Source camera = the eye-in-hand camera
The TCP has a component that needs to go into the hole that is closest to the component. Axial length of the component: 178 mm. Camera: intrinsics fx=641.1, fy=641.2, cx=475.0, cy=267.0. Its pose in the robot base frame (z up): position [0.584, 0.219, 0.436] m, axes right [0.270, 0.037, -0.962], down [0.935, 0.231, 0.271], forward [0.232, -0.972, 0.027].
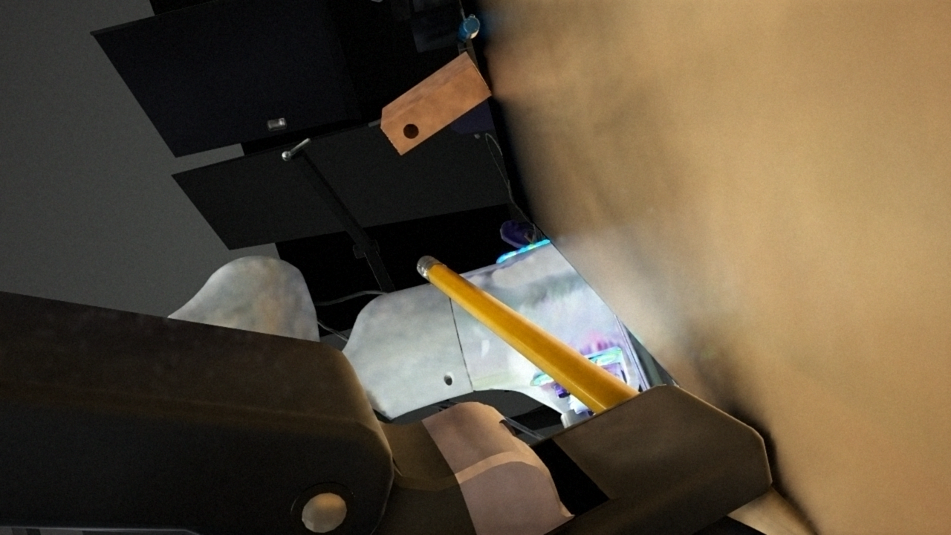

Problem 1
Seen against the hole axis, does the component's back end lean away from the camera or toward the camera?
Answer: toward

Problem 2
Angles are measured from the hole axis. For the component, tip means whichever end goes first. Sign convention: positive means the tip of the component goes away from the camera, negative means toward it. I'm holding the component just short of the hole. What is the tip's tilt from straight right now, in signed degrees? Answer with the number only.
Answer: 16

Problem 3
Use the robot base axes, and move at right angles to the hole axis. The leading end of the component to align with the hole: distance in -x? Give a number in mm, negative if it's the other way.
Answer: -0.5

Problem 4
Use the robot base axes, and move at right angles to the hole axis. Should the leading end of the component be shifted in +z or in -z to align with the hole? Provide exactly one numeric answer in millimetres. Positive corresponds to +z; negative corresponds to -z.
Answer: 3.1

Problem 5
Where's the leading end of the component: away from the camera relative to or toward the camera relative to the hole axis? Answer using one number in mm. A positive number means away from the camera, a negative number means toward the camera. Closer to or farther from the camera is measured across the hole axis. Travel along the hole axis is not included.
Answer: -1.2

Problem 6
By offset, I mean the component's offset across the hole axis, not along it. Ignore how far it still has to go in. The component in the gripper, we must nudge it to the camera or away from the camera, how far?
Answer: Away from the camera, 1.2 mm.

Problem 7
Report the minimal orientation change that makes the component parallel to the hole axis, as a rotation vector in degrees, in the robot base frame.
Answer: [16, -4, -12]

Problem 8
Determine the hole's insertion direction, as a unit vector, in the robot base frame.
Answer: [-0.26, -0.97, 0.00]

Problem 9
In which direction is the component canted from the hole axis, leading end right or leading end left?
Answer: left

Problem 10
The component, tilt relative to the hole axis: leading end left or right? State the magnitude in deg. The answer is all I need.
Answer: left, 14°

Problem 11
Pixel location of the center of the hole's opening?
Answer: [410, 131]

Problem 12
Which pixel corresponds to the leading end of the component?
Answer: [427, 266]

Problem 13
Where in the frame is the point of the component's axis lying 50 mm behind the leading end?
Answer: [471, 297]

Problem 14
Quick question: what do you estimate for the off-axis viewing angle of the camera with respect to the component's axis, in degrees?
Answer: 18°

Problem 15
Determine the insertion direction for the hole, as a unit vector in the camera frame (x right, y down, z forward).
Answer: [-0.11, -0.46, 0.88]

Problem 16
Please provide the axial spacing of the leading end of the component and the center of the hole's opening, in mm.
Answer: 181.3 mm

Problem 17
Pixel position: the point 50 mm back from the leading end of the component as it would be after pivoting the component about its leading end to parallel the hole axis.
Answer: [434, 344]

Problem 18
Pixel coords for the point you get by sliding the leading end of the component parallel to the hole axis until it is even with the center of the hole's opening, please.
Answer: [415, 129]
